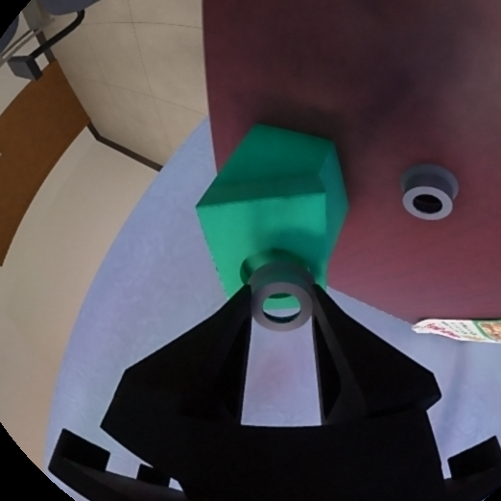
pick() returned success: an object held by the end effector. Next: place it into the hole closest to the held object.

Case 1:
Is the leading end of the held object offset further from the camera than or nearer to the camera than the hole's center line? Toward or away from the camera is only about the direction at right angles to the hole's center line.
further
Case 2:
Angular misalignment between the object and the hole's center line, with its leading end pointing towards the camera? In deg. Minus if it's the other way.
-15
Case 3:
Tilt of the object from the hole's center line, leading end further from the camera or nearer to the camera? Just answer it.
further
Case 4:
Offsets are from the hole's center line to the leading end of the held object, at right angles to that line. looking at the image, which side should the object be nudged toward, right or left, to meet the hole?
left
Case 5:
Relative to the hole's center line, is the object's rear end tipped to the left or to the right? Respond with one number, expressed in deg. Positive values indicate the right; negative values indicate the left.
0
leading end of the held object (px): x=281, y=292
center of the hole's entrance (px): x=274, y=275
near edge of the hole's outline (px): x=275, y=248
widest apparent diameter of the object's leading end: 70 px
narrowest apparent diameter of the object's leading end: 58 px
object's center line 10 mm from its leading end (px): x=281, y=302
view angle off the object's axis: 33 degrees
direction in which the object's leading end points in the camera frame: [0.02, -0.31, 0.95]
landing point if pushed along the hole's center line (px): x=281, y=281
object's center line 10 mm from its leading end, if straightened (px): x=281, y=306
